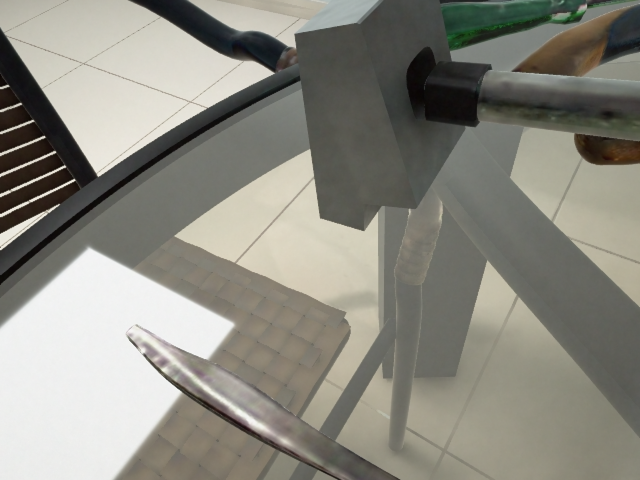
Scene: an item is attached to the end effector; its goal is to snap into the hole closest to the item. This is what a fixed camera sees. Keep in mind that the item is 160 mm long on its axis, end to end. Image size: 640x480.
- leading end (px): [431, 90]
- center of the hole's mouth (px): [424, 84]
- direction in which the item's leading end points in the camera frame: [-0.85, -0.24, 0.47]
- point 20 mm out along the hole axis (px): [497, 78]
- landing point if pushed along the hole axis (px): [425, 91]
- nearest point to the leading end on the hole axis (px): [430, 83]

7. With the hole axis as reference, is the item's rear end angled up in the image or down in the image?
down

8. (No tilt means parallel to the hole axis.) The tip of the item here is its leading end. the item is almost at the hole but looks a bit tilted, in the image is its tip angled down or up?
its tip is angled up.

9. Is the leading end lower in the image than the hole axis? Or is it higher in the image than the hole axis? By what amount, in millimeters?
1.9 mm lower

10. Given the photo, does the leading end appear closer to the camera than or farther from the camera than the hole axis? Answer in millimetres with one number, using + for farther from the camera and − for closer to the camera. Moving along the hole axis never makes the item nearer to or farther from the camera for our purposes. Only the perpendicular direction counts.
0.6

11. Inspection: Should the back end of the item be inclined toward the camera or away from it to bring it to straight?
The back end should be inclined 7° toward the camera.

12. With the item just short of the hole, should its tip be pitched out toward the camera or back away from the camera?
Back away from the camera
